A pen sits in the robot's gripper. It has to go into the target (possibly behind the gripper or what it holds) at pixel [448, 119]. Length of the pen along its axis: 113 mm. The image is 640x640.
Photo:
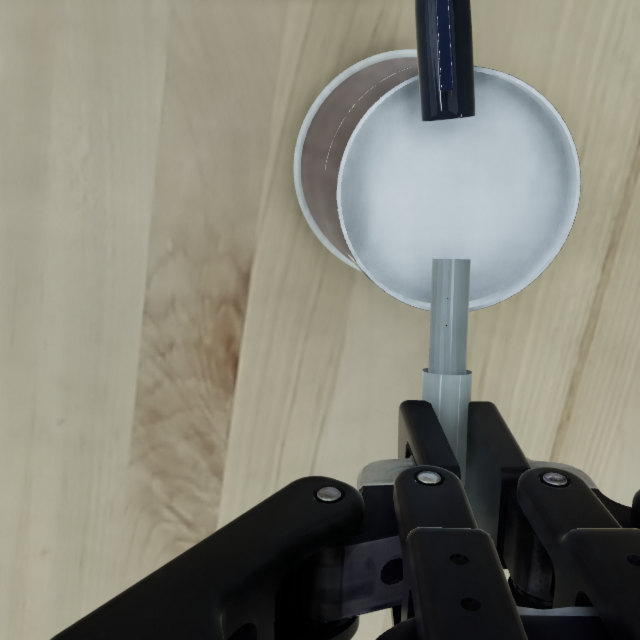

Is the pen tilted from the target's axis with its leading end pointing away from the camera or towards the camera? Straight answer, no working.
away
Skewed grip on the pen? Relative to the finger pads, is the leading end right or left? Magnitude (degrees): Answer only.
0°
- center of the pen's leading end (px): (451, 258)
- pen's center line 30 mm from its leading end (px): (446, 384)
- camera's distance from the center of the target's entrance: 17.3 cm
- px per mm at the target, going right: 4.4
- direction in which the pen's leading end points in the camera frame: [0.02, -1.00, -0.09]
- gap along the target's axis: 31.6 mm
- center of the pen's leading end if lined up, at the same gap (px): (455, 252)
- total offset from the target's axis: 7.8 mm
